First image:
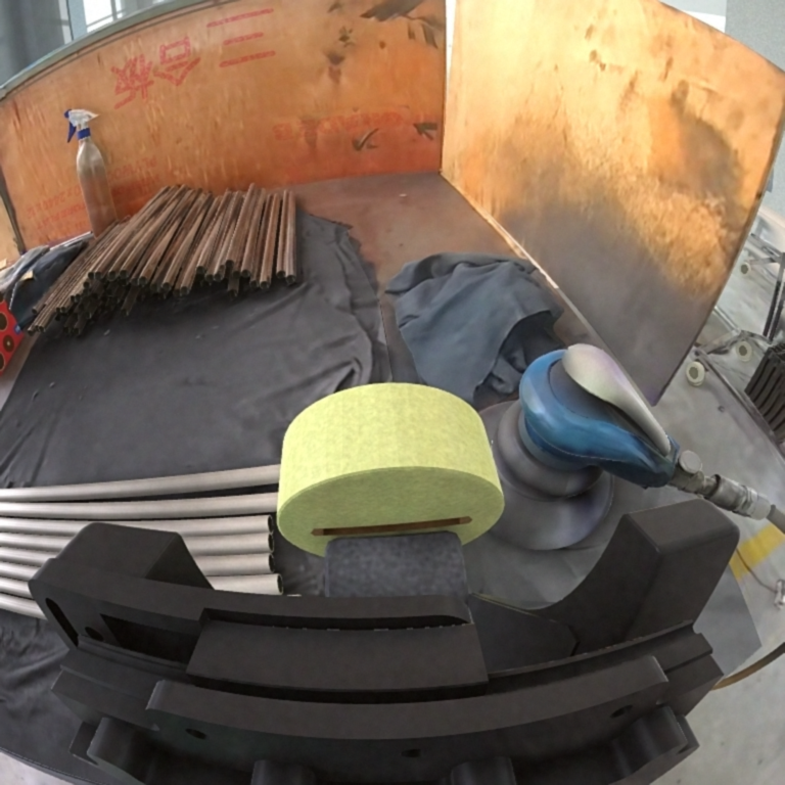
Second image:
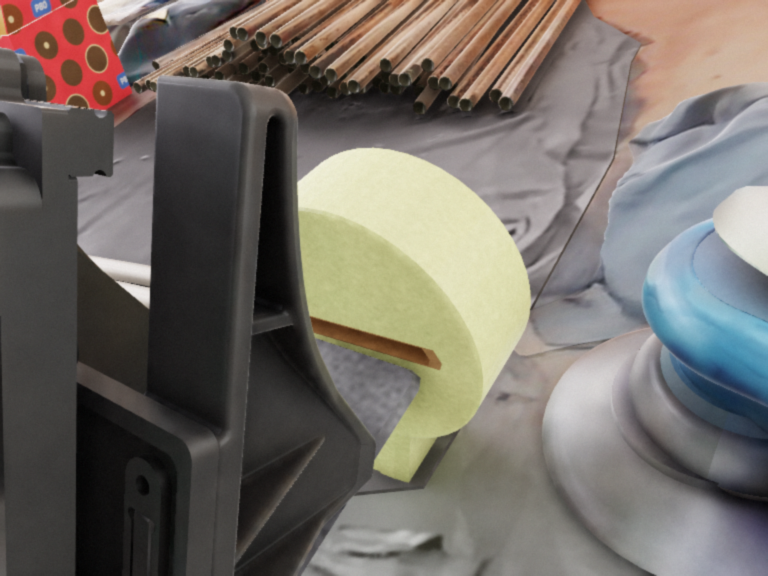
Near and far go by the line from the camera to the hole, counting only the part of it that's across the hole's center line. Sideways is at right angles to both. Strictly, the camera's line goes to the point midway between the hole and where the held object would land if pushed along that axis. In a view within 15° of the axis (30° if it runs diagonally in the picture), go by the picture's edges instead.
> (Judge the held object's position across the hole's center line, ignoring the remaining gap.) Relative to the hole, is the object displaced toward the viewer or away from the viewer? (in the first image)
Away from the viewer
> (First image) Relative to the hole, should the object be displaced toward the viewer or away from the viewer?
Toward the viewer
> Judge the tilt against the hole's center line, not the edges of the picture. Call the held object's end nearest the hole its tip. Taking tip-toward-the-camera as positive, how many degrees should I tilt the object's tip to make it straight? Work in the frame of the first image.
-5.4 degrees
